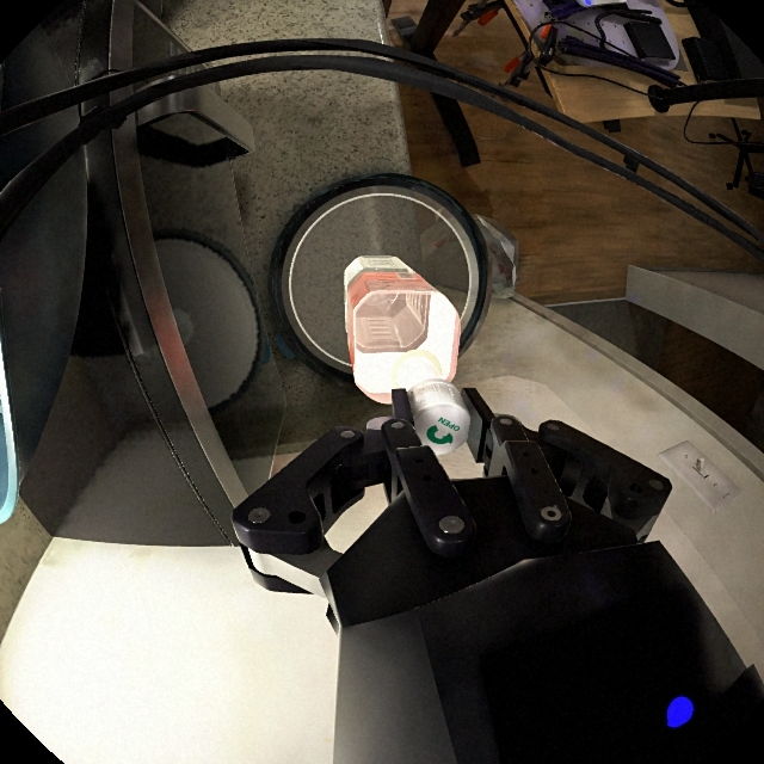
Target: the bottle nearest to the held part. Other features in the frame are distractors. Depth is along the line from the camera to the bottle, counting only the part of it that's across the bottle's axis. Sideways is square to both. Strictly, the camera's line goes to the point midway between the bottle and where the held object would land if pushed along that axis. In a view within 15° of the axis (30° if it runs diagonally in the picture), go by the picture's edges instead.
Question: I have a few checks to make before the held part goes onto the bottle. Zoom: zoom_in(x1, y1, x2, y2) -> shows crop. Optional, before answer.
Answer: zoom_in(370, 330, 490, 450)
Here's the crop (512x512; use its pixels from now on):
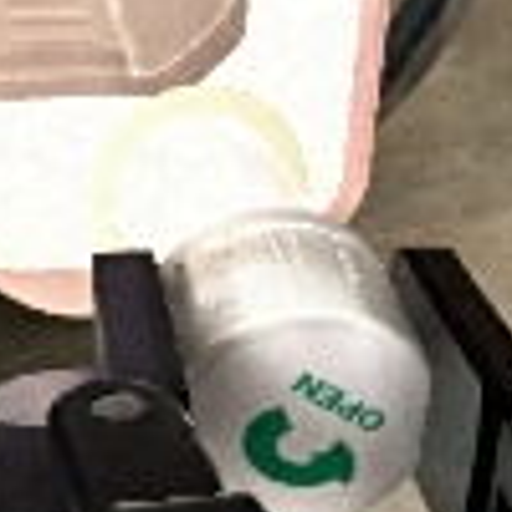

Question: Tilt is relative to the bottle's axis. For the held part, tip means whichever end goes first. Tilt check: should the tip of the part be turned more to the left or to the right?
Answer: left

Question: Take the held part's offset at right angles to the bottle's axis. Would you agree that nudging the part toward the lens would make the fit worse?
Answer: Yes

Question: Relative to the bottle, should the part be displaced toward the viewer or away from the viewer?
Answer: Away from the viewer
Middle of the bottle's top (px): [234, 260]
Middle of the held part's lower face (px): [262, 320]
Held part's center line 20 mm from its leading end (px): [290, 414]
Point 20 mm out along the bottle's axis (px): [270, 339]
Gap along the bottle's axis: 20 mm
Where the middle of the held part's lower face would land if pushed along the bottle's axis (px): [226, 242]
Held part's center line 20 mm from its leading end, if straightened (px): [305, 414]
